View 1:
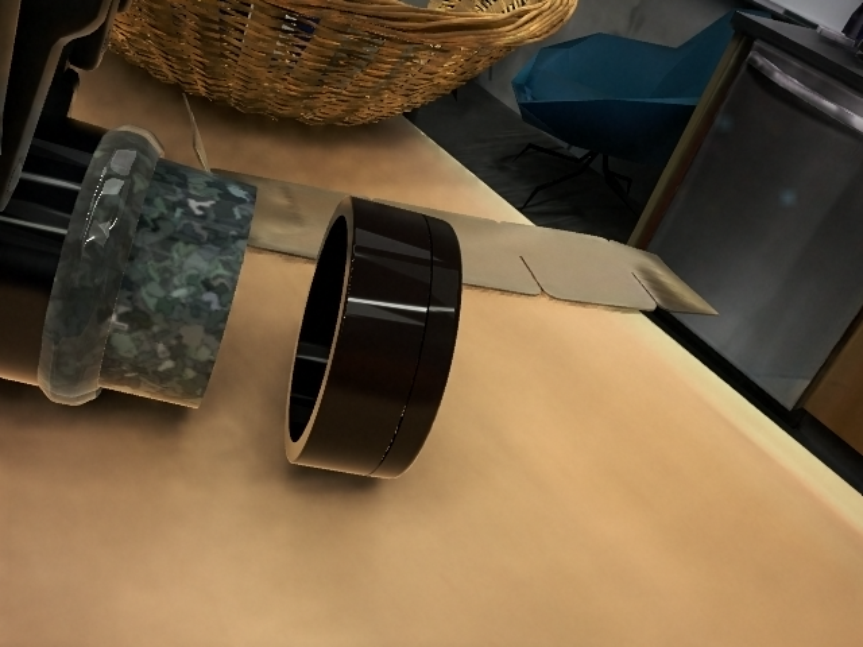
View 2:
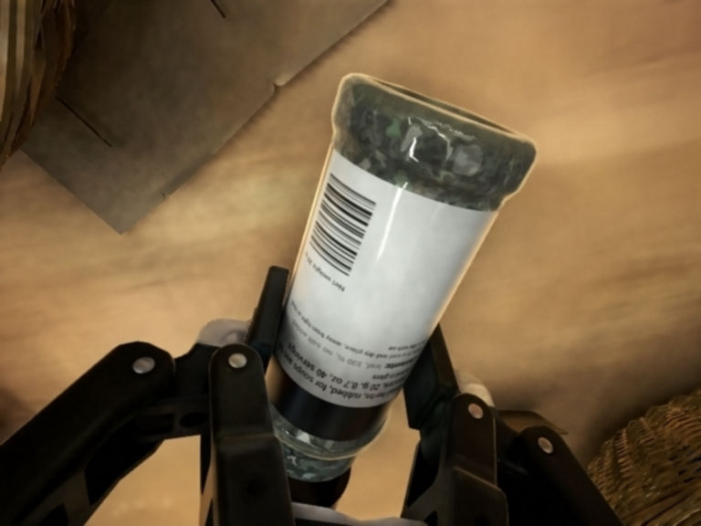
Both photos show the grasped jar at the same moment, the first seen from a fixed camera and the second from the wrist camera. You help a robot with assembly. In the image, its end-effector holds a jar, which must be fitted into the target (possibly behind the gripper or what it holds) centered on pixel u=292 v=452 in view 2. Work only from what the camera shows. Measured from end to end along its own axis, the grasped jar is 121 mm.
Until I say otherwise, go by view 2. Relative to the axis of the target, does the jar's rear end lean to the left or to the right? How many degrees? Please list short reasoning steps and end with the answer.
Leading end at (309, 427)
50 mm back along its center line: (349, 330)
If it were straight, that would be at (347, 326)
The difference has a component of 3.5 px to the right
At about 3.08 px/mm, that's 3.5 / 3.08 = 1.1 mm
Its rear end leans asin(1.1 / 50) = 1° that way, so its leading end points to the left
Answer: right, 1°
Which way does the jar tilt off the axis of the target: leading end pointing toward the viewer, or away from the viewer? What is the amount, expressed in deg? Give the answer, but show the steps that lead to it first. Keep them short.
If it were straight, the jar would be seen about 41° from end-on
It's seen about 38° from end-on
Its rear end leans 41 - 38 = 3° toward the viewer, so its leading end points away from the viewer
Answer: away, 3°
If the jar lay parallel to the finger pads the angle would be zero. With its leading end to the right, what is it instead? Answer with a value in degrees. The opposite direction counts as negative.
0
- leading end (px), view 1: (225, 296)
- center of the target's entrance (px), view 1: (316, 327)
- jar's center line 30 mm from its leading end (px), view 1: (52, 251)
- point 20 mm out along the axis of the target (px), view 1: (206, 304)
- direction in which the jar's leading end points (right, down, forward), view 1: [0.93, 0.25, 0.28]
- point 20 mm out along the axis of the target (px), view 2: (305, 419)
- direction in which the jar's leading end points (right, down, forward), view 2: [-0.31, 0.83, 0.47]
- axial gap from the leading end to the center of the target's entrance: 16.9 mm
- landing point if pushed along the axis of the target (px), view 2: (299, 455)
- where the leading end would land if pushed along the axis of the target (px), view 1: (317, 316)
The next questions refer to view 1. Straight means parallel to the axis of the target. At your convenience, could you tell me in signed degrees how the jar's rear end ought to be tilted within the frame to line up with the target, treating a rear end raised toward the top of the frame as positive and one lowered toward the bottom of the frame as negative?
-3°
